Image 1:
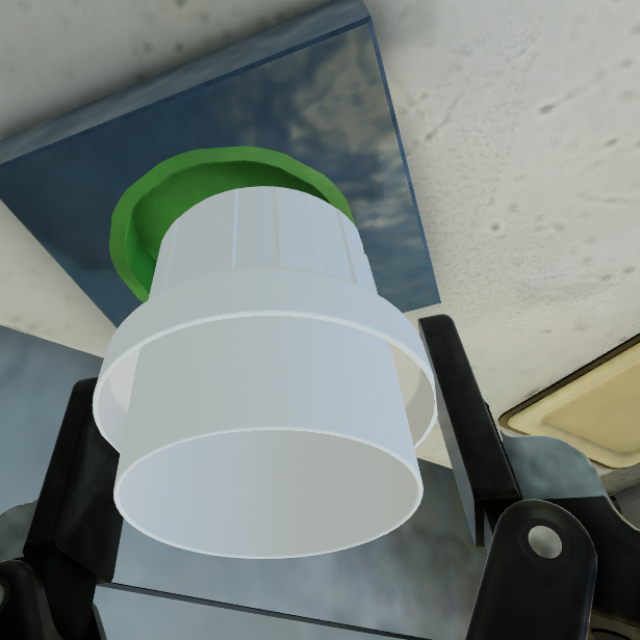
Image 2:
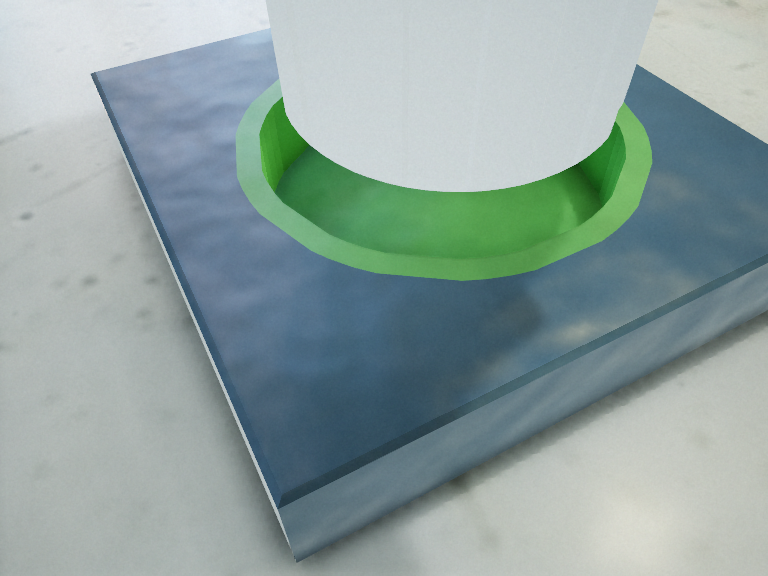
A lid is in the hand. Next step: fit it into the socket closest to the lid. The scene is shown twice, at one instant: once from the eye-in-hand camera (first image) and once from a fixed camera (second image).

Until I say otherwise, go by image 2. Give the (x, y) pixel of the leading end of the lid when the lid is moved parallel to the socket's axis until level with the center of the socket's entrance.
(447, 104)
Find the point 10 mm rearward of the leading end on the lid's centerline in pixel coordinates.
(452, 34)
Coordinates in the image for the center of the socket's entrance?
(439, 130)
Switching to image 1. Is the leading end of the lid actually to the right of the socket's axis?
yes
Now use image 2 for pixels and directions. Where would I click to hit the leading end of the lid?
(448, 89)
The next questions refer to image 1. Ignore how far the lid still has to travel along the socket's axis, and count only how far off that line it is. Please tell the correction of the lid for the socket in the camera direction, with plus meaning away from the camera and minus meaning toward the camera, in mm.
-3 mm
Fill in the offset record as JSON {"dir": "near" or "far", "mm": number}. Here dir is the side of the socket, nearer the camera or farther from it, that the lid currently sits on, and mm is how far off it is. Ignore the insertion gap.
{"dir": "far", "mm": 3}
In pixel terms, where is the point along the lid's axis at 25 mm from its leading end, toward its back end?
(263, 338)
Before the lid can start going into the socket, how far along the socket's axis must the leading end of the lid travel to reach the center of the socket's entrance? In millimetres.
3 mm
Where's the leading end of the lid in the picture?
(261, 267)
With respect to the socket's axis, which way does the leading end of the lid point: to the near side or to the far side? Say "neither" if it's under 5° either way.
neither
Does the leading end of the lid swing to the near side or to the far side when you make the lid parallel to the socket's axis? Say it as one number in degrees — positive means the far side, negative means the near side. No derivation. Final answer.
0
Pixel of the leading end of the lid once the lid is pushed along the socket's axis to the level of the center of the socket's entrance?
(261, 260)
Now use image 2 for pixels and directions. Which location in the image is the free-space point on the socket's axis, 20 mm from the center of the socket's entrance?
(445, 14)
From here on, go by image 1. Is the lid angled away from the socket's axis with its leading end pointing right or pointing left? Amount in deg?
1° right
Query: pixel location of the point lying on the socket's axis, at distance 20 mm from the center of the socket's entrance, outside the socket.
(233, 305)
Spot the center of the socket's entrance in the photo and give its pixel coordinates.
(234, 252)
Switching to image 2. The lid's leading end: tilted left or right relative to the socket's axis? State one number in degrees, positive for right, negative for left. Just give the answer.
0
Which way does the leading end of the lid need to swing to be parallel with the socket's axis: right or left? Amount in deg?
0°
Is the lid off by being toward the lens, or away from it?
Away from the lens, 8 mm.
